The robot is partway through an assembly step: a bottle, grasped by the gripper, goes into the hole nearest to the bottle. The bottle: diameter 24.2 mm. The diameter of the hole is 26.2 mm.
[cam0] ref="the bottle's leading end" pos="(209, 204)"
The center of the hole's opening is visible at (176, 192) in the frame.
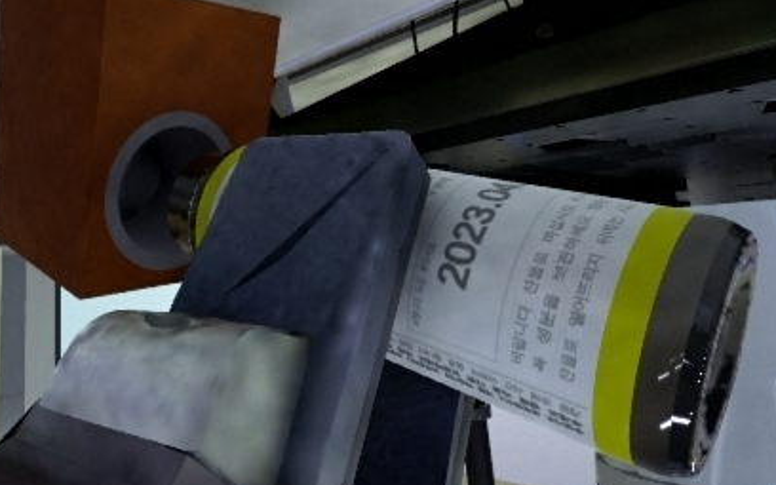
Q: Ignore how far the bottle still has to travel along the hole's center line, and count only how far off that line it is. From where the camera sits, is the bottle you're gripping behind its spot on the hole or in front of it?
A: In front
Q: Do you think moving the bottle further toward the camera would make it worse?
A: Yes
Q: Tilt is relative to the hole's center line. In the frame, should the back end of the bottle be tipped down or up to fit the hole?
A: down
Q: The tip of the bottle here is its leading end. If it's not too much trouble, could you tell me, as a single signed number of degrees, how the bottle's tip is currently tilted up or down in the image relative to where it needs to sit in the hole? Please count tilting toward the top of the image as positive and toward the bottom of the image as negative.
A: -3°
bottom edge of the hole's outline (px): (153, 255)
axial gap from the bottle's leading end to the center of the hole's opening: 14.7 mm
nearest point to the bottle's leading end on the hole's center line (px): (225, 210)
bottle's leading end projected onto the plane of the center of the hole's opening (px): (161, 186)
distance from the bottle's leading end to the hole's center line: 4.0 mm
